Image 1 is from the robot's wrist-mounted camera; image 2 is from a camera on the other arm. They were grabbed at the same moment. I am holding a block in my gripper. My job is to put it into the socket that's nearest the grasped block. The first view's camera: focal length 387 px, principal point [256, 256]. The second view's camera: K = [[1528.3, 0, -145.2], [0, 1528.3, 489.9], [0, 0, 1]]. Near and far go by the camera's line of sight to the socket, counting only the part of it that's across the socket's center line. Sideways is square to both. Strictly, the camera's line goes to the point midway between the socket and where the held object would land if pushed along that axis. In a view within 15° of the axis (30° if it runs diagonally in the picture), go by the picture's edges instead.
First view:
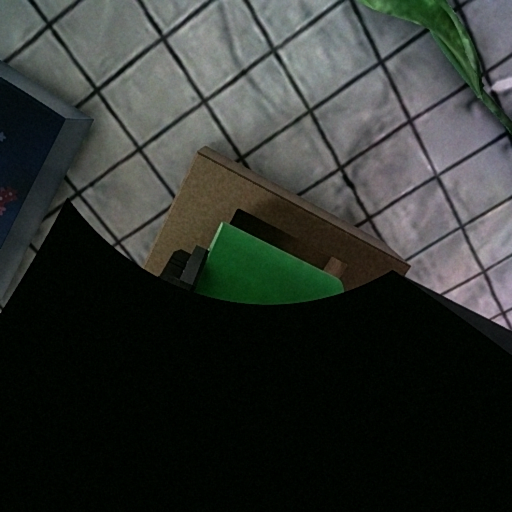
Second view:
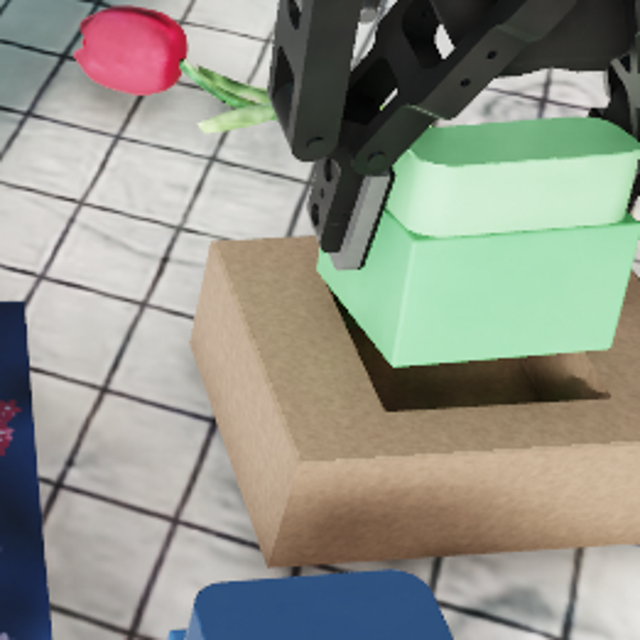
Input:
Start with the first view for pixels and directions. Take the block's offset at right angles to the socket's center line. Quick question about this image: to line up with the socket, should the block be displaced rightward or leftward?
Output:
It should be displaced rightward.
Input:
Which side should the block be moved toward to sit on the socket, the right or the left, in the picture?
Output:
right
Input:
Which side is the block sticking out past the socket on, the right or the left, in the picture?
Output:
left
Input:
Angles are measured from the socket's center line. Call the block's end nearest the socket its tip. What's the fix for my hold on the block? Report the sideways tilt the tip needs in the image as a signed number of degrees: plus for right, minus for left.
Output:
6°
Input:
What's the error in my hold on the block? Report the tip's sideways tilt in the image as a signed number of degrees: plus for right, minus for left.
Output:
-6°
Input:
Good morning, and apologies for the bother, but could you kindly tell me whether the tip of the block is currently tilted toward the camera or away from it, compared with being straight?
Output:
Away
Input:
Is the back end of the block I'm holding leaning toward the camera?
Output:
Yes.
